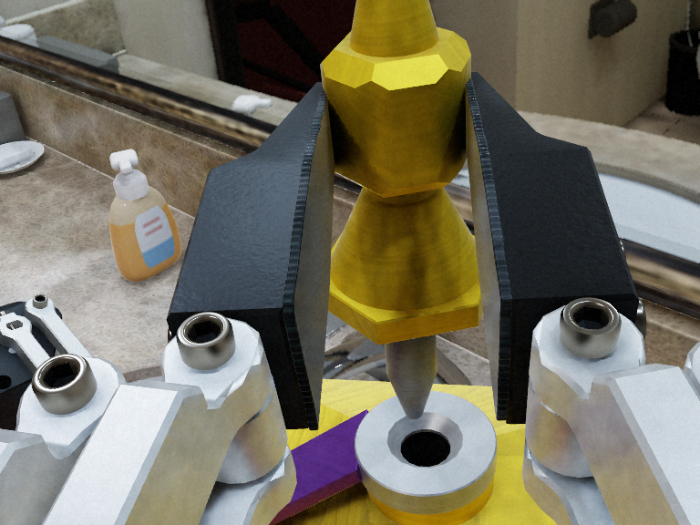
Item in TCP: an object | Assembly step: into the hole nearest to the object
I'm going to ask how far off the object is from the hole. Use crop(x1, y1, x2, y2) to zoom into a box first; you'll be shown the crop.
crop(310, 310, 510, 510)
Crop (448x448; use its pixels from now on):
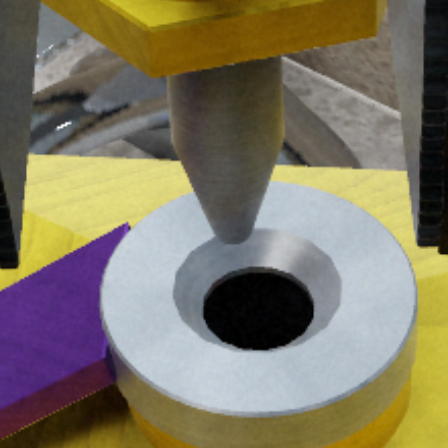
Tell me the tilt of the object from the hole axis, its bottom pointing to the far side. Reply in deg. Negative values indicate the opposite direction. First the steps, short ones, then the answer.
If it were straight, the object would be seen about 45° from end-on
It's seen about 44° from end-on
Its back end leans 45 - 44 = 1° to the near side, so its bottom points to the far side
So: 1
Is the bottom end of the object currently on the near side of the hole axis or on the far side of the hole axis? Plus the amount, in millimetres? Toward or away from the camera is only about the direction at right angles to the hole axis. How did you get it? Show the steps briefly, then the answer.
Bottom at (232, 230), hole at (256, 288)
Gap along the axis ≈ 7.5 mm
Pushed straight in, it lands at (236, 287)
Its miss has a component of 1.4 px to the far side
Scale that way ≈ 7.84 px/mm
Offset = 1.4 / 7.84 = 0.2 mm
So: Far side, 0.2 mm
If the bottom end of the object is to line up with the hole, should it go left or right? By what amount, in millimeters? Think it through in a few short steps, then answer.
Bottom at (232, 230), hole at (256, 288)
Gap along the axis ≈ 7.5 mm
Pushed straight in, it lands at (236, 287)
Its miss has a component of 20.5 px left
Scale that way ≈ 10.6 px/mm
Offset = 20.5 / 10.6 = 1.9 mm
So: Right, 1.9 mm
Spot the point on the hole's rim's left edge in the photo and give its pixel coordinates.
(179, 291)
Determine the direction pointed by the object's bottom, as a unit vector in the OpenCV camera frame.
[0.08, 0.81, 0.57]
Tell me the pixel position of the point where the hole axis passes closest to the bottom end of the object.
(253, 230)
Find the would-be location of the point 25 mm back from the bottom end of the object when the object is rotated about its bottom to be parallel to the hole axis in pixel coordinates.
(219, 16)
